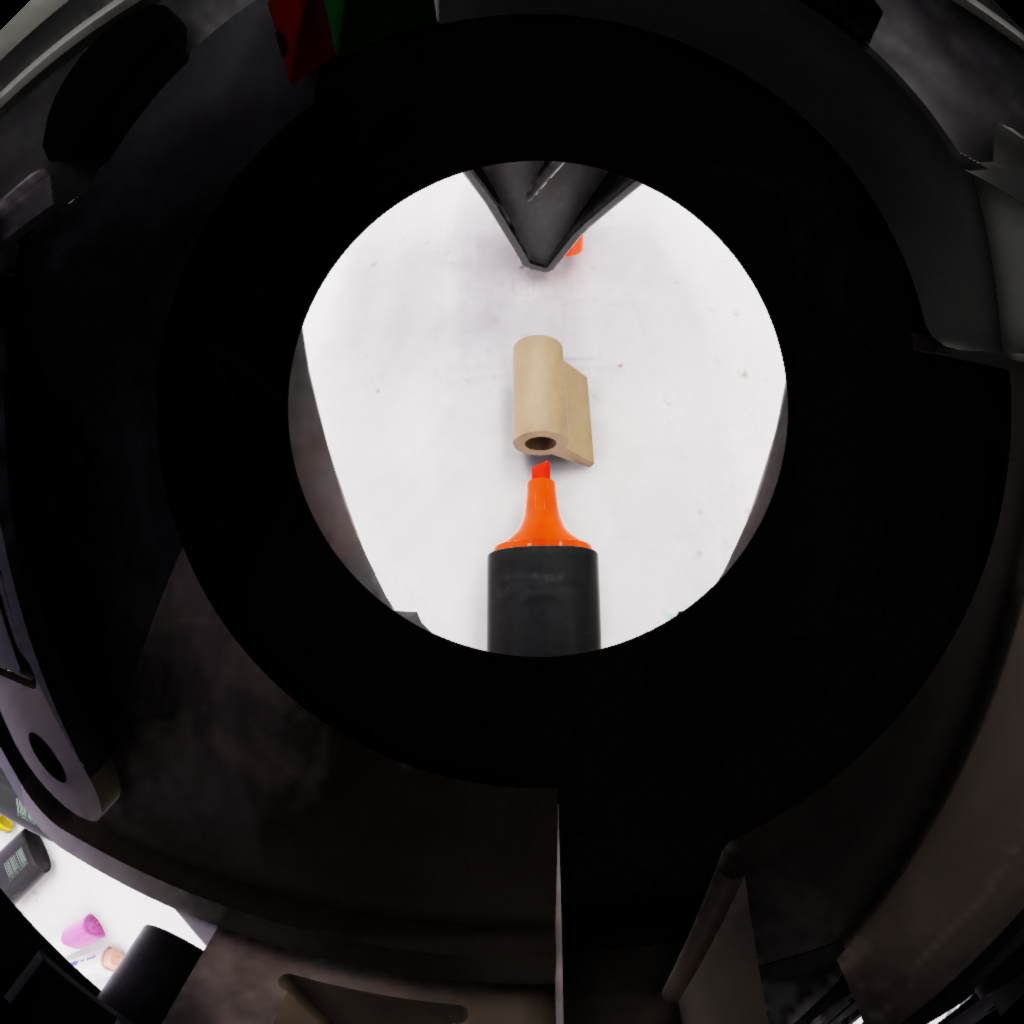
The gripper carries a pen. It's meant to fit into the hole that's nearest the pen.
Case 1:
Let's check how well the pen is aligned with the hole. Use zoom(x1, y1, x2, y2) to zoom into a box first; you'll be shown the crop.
zoom(430, 400, 610, 580)
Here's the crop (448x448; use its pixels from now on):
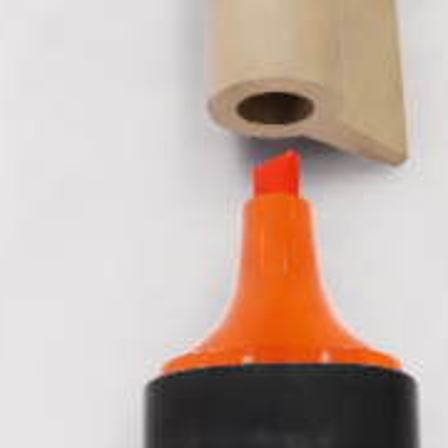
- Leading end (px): [277, 155]
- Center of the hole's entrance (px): [275, 109]
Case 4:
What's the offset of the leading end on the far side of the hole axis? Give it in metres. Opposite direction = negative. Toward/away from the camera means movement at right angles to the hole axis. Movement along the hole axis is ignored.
-0.0064
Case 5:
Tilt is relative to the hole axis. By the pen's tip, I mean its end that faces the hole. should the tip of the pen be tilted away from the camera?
no
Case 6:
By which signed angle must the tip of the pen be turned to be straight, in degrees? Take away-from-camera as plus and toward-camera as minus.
-6°
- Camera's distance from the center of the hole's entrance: 14.3 cm
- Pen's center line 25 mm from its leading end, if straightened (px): [282, 375]
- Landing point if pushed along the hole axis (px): [275, 84]
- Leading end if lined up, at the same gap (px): [277, 178]
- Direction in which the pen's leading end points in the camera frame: [0.01, -0.91, 0.42]
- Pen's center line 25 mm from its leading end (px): [282, 367]
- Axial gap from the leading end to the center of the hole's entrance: 0.0090 m
